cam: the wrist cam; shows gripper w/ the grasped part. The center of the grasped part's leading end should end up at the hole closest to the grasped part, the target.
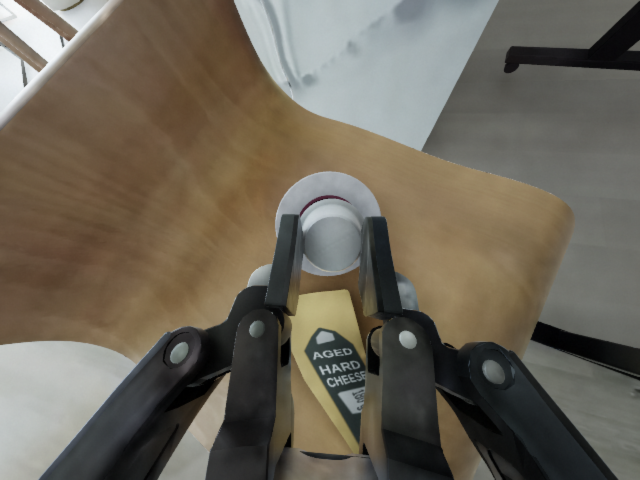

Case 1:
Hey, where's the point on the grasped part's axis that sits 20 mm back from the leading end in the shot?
[332, 243]
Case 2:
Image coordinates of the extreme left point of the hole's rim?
[299, 228]
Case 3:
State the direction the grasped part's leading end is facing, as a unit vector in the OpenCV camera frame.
[0.03, -0.24, 0.97]
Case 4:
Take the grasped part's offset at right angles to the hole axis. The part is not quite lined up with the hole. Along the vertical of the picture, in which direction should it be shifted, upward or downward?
Downward
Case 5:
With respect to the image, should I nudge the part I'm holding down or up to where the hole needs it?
down
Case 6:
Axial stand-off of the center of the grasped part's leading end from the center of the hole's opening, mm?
Can't tell exactly when looking along the axis: roughly 15 to 29 mm. A look from the side would settle it.
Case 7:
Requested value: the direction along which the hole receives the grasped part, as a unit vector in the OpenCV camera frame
[-0.03, -0.28, 0.96]
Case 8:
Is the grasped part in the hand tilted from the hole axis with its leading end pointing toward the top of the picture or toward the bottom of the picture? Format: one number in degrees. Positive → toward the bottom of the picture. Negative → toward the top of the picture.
2
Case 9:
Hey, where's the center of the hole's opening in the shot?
[328, 228]
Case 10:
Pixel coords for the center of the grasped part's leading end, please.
[331, 234]
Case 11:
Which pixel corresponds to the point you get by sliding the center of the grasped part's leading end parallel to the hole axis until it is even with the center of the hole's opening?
[328, 225]
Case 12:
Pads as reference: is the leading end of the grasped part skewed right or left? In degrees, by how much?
Left, 1 degree
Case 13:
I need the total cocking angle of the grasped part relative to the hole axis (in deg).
4 degrees
